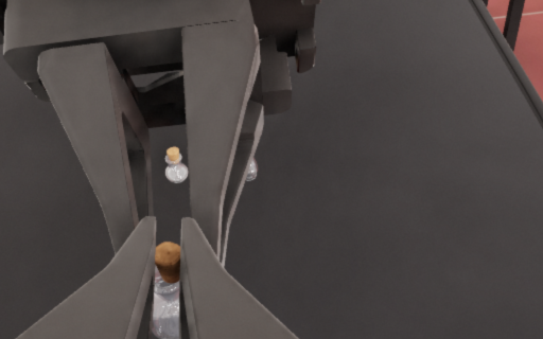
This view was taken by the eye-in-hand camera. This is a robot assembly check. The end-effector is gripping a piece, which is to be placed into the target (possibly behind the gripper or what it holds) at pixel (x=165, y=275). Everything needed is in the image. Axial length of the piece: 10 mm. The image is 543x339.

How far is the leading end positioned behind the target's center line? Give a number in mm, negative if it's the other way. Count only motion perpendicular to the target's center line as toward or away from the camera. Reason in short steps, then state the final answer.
Leading end at (173, 276), target at (165, 275)
Gap along the axis ≈ 1.9 mm
Pushed straight in, it lands at (174, 280)
Its miss has a component of 8.1 px toward the viewer
Scale that way ≈ 3.11 px/mm
Offset = 8.1 / 3.11 = 2.6 mm
Final answer: -2.6

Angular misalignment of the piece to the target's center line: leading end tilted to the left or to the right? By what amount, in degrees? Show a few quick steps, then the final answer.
Leading end at (173, 276)
10 mm back along its center line: (166, 252)
If it were straight, that would be at (166, 252)
The difference has a component of 0.2 px to the right
At about 4.03 px/mm, that's 0.2 / 4.03 = 0.0 mm
Its rear end leans asin(0.0 / 10) = 0° that way
Final answer: 0°

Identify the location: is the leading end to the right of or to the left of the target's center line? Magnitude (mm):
right, 1.8 mm

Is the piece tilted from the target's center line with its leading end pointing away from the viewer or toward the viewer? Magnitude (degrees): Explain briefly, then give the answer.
If it were straight, the piece would be seen about 37° from end-on
It's seen about 37° from end-on
Its rear end leans 37 - 37 = 0°
Final answer: 0°

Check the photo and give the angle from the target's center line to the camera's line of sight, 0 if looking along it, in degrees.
37°

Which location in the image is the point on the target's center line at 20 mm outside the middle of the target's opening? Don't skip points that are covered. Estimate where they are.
(151, 226)

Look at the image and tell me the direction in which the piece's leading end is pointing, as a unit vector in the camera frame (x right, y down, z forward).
[0.15, 0.73, 0.67]

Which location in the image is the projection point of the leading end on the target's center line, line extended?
(164, 270)
